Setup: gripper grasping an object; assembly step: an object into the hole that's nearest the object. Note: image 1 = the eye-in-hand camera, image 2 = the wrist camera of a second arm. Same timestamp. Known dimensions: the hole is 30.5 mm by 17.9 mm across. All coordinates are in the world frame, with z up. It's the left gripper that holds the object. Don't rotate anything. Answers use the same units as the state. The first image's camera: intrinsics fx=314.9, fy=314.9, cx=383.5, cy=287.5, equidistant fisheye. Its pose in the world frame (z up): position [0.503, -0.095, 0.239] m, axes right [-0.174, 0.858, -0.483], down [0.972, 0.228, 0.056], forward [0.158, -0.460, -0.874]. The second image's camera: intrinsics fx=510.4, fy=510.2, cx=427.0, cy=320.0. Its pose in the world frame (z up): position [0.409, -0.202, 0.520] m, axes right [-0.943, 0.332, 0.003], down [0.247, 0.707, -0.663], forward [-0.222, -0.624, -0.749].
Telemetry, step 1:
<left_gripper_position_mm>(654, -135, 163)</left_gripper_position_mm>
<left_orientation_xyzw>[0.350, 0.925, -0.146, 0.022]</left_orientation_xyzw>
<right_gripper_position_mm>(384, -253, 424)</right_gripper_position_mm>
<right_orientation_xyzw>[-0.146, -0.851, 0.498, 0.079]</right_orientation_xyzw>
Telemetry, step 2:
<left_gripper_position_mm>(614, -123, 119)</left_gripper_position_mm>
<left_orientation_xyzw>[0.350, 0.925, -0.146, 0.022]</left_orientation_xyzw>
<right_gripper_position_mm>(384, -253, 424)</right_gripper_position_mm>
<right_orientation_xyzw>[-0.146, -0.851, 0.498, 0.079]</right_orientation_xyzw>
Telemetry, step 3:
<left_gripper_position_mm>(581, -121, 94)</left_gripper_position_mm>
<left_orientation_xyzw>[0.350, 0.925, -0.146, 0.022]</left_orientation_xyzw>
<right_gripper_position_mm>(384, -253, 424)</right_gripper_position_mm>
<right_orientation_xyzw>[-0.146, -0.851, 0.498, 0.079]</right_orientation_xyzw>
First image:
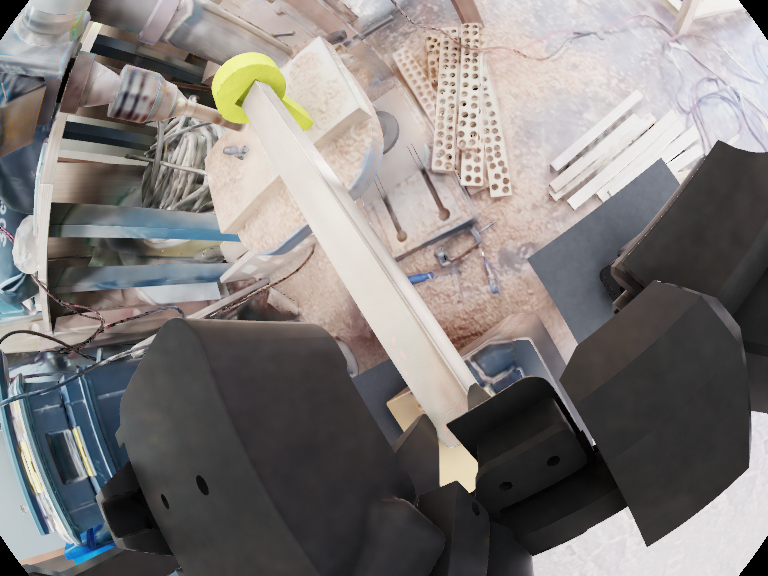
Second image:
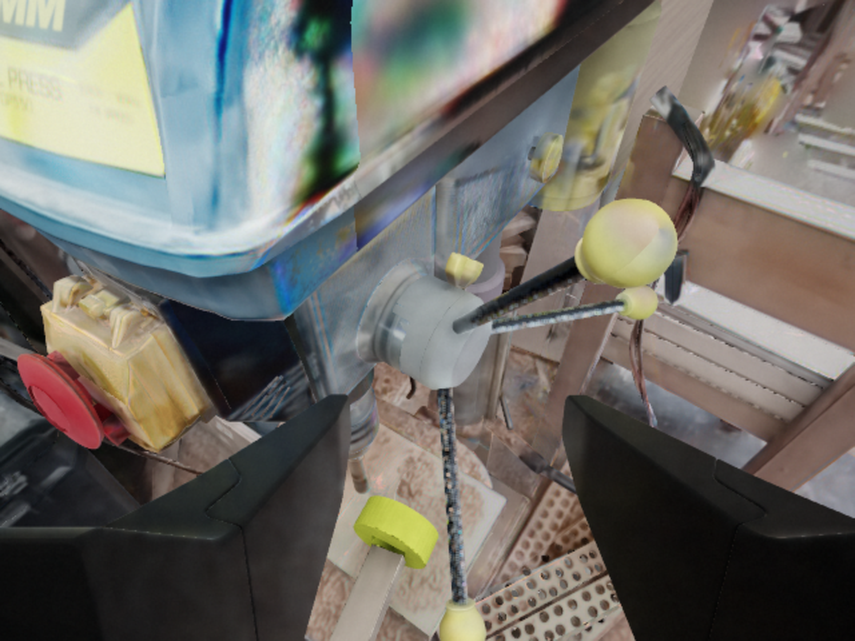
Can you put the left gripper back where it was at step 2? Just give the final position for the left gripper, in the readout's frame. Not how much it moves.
(614, -123, 119)
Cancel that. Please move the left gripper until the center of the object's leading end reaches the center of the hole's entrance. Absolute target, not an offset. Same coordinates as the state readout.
(580, -125, 95)
